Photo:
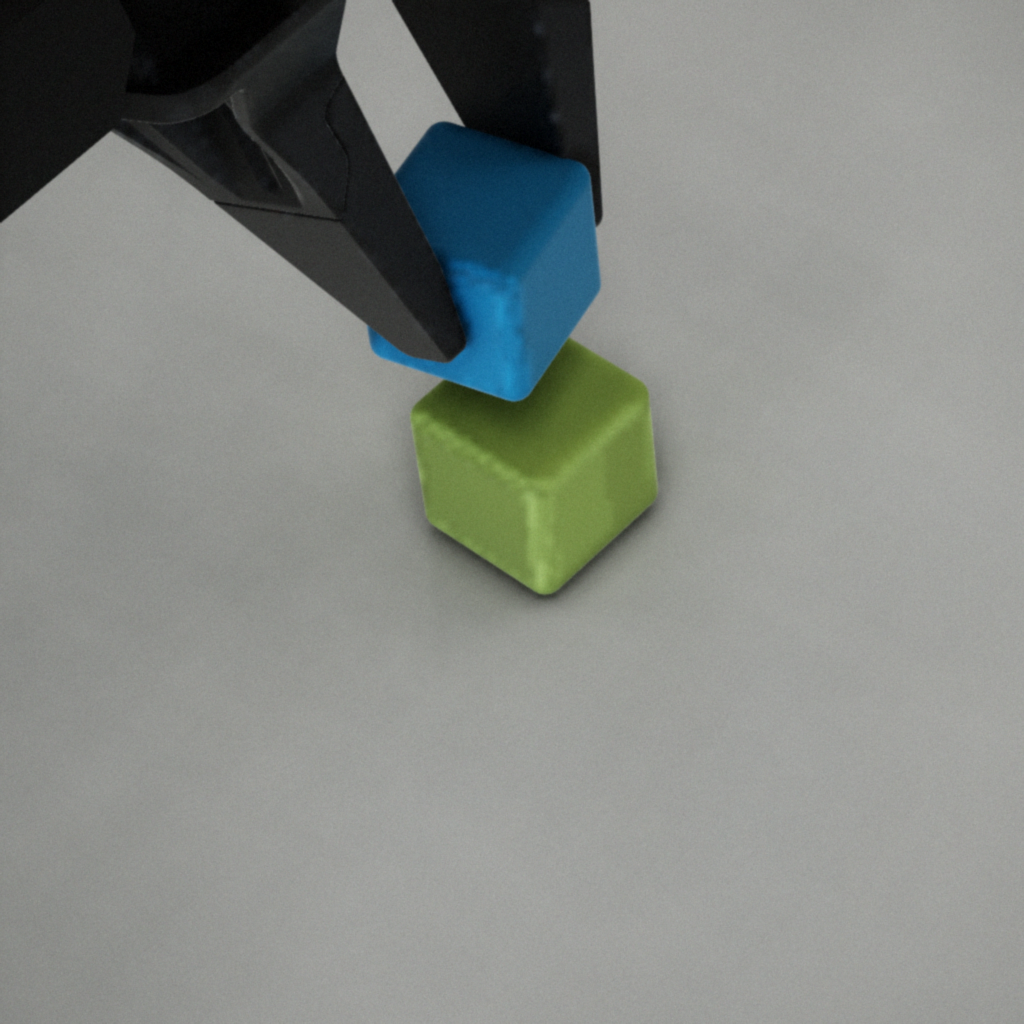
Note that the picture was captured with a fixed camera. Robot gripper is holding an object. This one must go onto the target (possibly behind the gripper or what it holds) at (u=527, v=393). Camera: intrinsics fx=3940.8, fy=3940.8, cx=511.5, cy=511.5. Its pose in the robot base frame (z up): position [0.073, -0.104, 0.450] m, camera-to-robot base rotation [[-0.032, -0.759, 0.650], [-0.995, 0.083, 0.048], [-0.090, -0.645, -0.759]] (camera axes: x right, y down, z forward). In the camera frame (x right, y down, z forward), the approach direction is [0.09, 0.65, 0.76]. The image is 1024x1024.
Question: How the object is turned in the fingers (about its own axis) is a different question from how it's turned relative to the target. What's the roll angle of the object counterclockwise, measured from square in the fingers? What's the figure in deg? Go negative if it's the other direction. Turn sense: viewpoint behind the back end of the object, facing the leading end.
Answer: +12

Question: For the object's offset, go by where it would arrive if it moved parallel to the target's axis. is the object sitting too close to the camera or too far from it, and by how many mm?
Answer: too far from the camera, 4.6 mm

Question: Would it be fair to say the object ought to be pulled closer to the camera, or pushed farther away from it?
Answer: pulled

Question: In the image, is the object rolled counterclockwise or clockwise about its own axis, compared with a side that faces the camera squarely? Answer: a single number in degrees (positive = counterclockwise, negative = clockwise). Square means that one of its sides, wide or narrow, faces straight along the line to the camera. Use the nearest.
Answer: -34

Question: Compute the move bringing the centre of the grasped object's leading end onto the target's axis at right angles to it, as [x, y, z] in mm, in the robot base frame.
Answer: [-4.3, -4.7, 0.0]

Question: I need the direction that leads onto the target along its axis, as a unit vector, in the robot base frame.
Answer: [0.00, 0.00, -1.00]

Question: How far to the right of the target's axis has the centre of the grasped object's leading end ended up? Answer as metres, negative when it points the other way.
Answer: -0.0044

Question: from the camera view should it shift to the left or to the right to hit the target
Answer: to the right

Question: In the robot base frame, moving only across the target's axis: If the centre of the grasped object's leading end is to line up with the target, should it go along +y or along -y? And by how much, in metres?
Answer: 0.0047 m -y

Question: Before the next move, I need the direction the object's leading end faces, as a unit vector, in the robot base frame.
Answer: [-0.01, 0.00, -1.00]

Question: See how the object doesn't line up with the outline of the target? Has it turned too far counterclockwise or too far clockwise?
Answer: counterclockwise

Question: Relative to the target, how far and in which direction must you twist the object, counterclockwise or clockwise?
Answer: Twist it 14° clockwise.

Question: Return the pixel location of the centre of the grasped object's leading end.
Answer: (487, 325)

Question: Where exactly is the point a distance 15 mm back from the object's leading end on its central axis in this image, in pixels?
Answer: (477, 252)

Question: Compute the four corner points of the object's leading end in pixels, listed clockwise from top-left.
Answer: (453, 241), (606, 290), (523, 412), (367, 360)

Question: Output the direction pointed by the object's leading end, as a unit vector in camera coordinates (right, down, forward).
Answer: [0.09, 0.65, 0.75]

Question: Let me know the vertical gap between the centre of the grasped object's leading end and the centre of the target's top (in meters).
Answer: 0.0106

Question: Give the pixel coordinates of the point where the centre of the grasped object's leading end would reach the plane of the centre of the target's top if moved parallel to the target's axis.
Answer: (494, 374)
